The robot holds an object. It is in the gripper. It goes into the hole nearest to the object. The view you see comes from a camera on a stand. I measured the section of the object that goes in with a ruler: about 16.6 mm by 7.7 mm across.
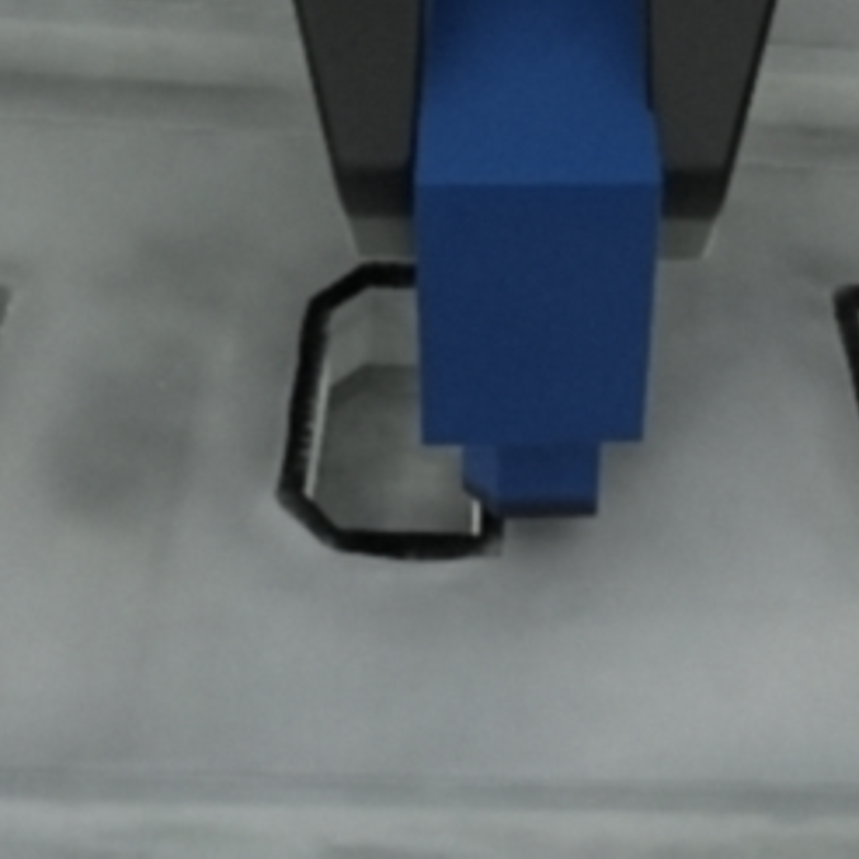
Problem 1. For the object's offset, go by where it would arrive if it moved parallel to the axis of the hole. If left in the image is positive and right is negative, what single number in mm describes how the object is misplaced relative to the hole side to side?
-8 mm
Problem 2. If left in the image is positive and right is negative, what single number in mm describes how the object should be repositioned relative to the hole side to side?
+8 mm
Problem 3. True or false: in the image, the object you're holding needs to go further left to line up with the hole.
True
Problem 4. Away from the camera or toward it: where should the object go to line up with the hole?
Away from it
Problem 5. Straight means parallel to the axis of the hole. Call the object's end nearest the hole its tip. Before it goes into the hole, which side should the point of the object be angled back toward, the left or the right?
It should be angled back toward the left.
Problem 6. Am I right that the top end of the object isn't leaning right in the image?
Yes
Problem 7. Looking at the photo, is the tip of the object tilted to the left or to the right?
To the right.
